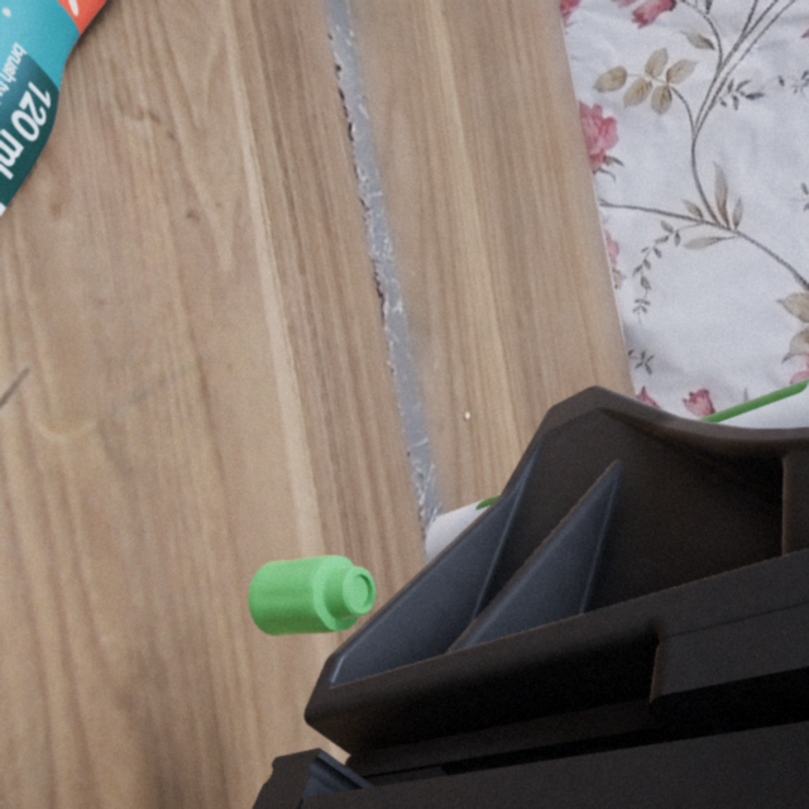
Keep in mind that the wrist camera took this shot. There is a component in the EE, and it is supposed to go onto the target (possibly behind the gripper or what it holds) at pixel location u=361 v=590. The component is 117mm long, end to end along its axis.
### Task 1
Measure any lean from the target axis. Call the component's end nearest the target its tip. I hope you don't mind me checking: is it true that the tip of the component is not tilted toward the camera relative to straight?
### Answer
Yes

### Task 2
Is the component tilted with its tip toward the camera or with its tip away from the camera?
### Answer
It's tilted 12° with its tip away from the camera.

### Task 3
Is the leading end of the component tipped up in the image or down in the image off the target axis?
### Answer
Down

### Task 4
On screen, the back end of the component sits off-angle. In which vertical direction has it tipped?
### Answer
Up

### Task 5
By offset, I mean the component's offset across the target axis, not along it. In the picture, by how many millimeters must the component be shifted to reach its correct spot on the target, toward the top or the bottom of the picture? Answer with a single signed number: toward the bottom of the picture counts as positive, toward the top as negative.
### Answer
+5.4 mm

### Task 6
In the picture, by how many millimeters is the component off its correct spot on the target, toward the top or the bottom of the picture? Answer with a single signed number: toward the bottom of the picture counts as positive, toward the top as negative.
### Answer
-5.4 mm

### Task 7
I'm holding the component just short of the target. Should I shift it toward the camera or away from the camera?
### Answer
I should shift it toward the camera.

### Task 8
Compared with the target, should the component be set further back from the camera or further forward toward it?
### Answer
Further forward

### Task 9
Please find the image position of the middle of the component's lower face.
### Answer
(456, 554)

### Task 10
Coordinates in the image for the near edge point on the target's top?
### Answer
(344, 593)

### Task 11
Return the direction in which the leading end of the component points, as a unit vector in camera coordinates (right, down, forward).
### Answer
[-0.60, 0.33, 0.73]

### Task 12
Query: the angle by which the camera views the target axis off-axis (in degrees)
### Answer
48

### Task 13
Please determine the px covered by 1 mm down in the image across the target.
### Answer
4.7

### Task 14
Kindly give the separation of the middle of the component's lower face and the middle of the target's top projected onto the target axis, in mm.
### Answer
23.4

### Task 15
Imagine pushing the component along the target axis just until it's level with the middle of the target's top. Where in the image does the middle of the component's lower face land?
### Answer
(371, 564)
